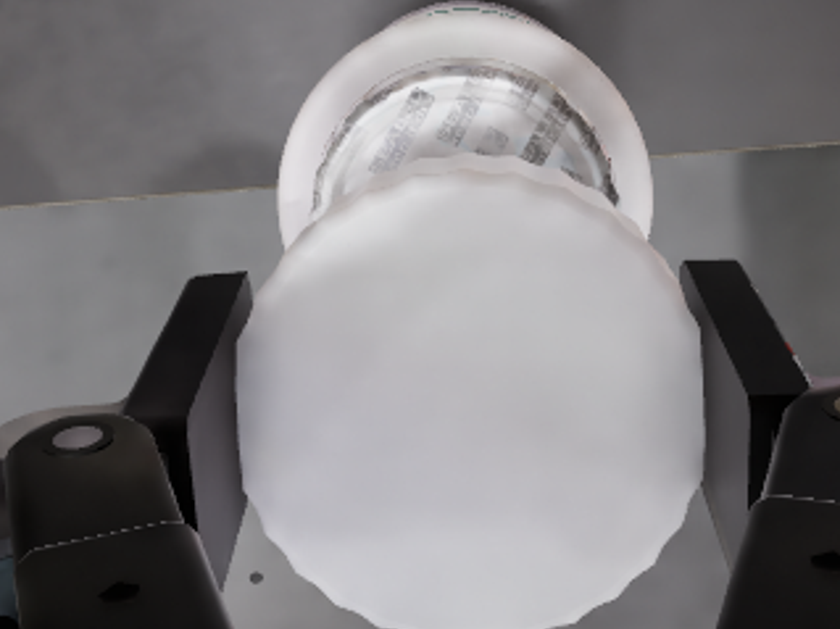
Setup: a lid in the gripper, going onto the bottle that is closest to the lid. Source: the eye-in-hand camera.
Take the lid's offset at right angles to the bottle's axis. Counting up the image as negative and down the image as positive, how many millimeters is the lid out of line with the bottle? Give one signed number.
+13.9 mm

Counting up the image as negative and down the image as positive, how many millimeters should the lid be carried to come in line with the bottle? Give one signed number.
-13.9 mm

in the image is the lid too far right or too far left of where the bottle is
too far right

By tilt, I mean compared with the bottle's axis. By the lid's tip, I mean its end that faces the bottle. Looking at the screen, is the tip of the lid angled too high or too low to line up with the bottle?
Too low

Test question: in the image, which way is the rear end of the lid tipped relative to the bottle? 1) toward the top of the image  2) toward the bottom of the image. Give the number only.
1

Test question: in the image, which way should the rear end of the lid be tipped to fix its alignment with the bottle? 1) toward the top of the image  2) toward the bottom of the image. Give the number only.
2
